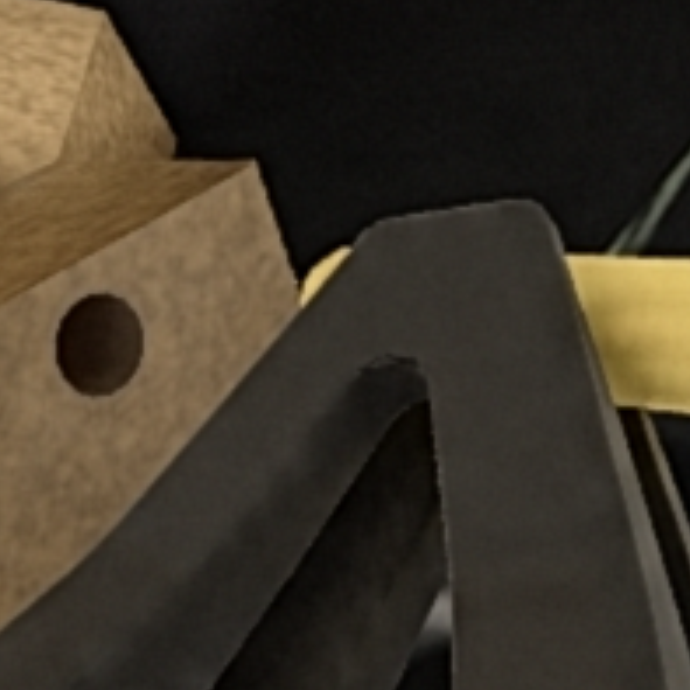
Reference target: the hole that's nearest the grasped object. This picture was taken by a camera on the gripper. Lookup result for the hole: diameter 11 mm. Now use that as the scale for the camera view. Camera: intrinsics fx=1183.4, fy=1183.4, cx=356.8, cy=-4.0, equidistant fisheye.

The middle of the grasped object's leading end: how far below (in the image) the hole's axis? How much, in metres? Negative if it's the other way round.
-0.0075

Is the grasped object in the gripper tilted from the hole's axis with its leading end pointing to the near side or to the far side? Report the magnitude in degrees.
7 degrees to the near side

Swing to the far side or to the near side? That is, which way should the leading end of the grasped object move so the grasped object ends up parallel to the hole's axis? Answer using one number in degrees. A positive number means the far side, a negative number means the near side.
7

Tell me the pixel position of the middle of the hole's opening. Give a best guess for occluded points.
[100, 345]

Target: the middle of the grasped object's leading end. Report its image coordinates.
[322, 302]

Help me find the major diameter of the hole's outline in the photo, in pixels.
105

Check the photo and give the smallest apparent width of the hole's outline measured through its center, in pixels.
88

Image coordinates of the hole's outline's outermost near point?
[54, 337]

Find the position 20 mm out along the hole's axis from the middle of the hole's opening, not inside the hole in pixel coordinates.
[219, 372]

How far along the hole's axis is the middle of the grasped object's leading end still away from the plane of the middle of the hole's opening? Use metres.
0.0325 m

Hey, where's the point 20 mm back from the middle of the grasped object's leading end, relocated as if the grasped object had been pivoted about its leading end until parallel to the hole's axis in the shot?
[514, 322]

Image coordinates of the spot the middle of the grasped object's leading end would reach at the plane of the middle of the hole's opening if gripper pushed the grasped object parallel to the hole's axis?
[107, 274]
